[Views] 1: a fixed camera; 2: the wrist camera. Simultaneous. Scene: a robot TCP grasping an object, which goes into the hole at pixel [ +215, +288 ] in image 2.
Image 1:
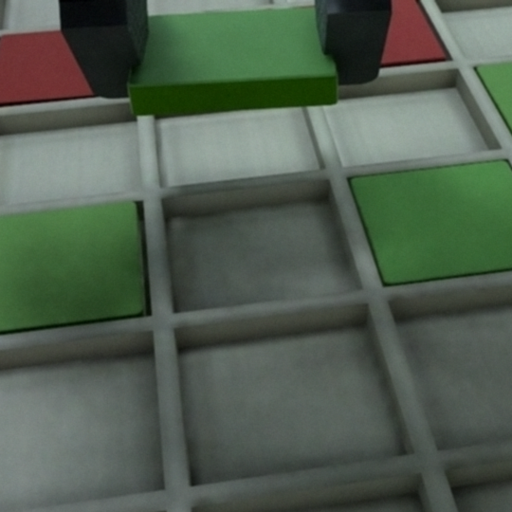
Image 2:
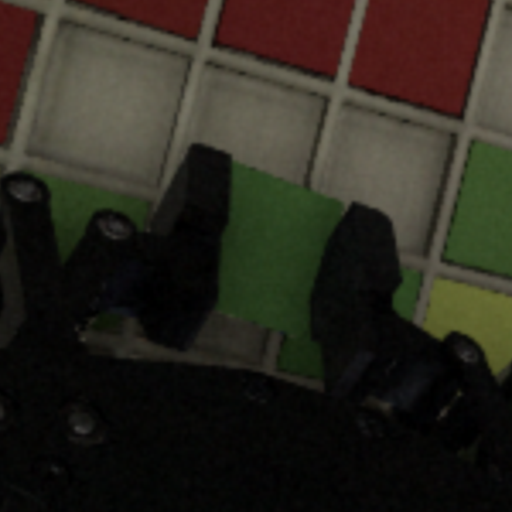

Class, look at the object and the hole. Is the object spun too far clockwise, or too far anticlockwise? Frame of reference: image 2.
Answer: clockwise
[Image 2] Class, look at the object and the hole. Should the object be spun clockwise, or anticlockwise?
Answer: anticlockwise
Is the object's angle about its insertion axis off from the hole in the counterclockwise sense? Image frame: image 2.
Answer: No.
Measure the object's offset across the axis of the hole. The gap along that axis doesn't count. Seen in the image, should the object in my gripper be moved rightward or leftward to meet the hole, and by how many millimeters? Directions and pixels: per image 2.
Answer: Leftward, 2.5 mm
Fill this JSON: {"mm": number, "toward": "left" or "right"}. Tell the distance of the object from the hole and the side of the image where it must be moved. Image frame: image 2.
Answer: {"mm": 2.5, "toward": "left"}
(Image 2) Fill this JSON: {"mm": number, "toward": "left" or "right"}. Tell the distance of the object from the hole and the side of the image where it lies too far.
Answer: {"mm": 2.5, "toward": "right"}
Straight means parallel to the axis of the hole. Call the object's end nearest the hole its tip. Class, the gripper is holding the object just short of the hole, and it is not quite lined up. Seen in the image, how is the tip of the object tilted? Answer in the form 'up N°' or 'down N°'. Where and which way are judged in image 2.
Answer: down 7.0°
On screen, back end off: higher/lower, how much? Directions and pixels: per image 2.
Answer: Higher, 7.0°
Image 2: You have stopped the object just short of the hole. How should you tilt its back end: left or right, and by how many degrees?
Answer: Left, 2.5°
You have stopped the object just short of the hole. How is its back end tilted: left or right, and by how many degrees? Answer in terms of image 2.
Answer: Right, 2.5°
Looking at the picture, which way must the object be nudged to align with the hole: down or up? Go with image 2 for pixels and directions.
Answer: Down
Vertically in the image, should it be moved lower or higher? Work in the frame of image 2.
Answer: Lower
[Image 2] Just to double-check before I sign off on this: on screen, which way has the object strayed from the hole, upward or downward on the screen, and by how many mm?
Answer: Upward, 10.1 mm
